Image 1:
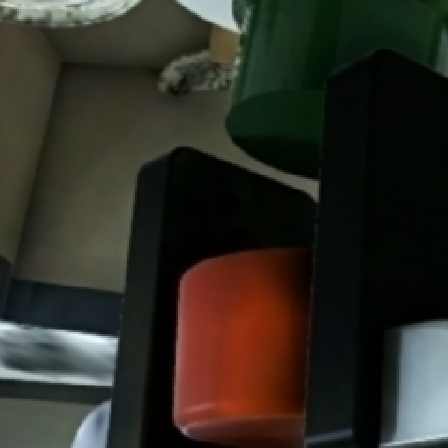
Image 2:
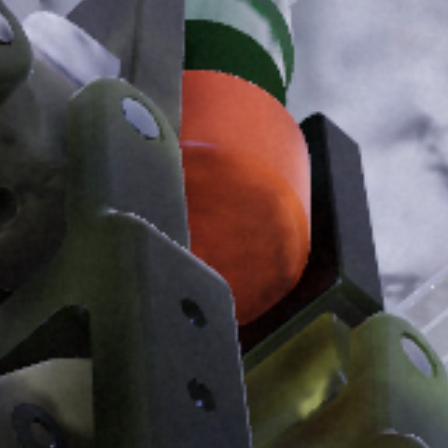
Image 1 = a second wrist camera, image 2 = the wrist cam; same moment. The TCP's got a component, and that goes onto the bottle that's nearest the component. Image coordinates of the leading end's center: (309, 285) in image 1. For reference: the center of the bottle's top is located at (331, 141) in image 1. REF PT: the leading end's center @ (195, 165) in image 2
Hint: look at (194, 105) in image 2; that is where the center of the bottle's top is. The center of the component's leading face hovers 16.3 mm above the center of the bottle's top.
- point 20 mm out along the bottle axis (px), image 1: (302, 321)
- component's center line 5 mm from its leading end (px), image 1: (308, 333)
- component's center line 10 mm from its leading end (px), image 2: (190, 216)
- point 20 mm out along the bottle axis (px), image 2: (192, 179)
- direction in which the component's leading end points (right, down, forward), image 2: [0.09, -0.54, 0.84]
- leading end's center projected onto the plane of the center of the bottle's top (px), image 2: (196, 106)
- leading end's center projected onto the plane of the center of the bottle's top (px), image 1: (332, 140)
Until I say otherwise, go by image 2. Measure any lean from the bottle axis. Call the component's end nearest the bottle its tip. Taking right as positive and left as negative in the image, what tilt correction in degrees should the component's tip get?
-2°
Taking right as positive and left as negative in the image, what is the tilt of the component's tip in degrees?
2°
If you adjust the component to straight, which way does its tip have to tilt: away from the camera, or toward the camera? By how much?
Away from the camera, 7 degrees
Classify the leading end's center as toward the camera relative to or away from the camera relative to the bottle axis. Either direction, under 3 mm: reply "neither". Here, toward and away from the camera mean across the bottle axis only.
neither
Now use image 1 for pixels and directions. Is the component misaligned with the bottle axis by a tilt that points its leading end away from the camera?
no
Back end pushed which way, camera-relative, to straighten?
Toward the camera.
